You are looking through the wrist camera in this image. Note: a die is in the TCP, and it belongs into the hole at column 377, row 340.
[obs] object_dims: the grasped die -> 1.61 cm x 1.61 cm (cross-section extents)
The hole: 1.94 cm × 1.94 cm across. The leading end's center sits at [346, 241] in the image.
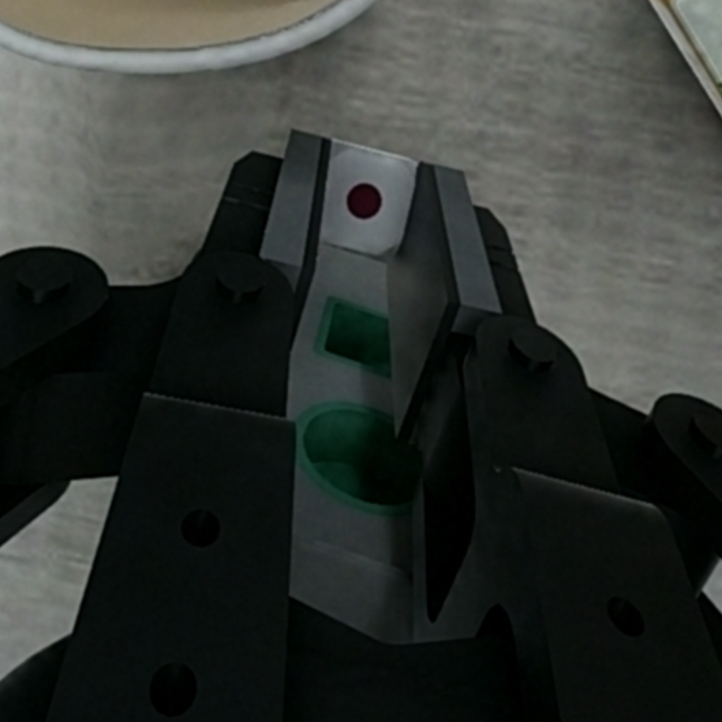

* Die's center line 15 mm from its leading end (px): [368, 154]
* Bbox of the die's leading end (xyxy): [299, 222, 400, 262]
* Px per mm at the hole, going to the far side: 2.6
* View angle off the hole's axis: 62.2 degrees
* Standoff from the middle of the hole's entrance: 23 mm
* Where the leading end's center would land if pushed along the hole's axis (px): [308, 363]
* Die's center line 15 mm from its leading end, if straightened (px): [372, 159]

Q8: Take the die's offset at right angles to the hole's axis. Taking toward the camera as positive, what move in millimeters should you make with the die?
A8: -16 mm

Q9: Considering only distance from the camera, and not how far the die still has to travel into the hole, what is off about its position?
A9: It is too close to the camera

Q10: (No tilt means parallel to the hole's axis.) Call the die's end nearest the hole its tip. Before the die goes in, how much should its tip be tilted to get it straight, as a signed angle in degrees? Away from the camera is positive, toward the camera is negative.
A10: +13.3°

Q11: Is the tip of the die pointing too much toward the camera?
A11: Yes

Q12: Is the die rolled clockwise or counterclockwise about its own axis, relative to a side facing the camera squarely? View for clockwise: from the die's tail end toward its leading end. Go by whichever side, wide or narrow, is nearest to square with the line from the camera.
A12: Counterclockwise

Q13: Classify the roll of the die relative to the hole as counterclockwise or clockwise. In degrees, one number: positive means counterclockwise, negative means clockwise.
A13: 8.0

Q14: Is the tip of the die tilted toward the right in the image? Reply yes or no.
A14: yes

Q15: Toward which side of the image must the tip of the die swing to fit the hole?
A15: Left
